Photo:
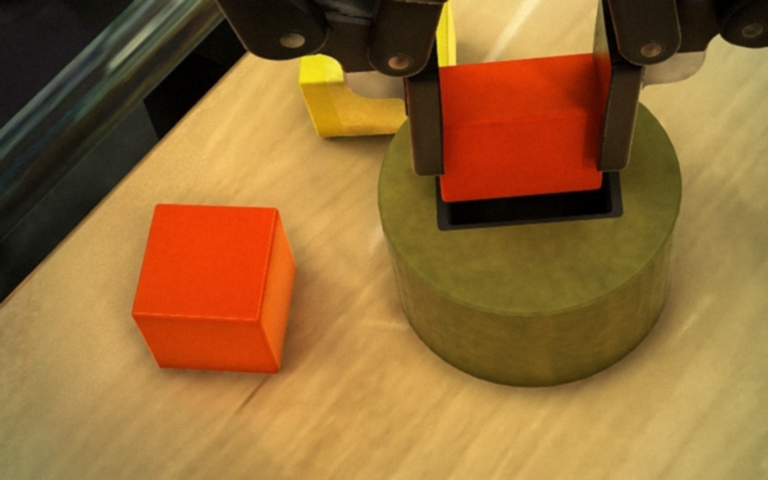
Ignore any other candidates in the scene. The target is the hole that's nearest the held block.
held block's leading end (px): (518, 163)
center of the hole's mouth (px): (527, 182)
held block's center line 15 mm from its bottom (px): (518, 126)
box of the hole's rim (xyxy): [444, 139, 614, 225]
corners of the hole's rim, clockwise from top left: (444, 152), (605, 139), (614, 212), (447, 225)
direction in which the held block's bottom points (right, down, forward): [0.09, 0.51, 0.85]
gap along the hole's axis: 5 mm
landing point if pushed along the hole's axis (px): (519, 175)

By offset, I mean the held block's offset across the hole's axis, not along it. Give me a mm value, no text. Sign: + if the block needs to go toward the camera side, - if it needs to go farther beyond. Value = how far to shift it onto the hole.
2

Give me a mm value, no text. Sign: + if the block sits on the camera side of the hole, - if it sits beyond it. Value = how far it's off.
-2

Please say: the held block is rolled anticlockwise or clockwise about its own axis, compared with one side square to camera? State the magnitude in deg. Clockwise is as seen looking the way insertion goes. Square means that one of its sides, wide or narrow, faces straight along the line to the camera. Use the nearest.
5° anticlockwise

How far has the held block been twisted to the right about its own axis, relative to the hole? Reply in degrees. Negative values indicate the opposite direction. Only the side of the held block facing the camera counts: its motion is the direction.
+1

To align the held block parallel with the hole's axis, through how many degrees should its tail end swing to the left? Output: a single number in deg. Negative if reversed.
+1

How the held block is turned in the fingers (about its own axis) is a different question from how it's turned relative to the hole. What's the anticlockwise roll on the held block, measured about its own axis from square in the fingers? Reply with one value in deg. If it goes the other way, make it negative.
+2
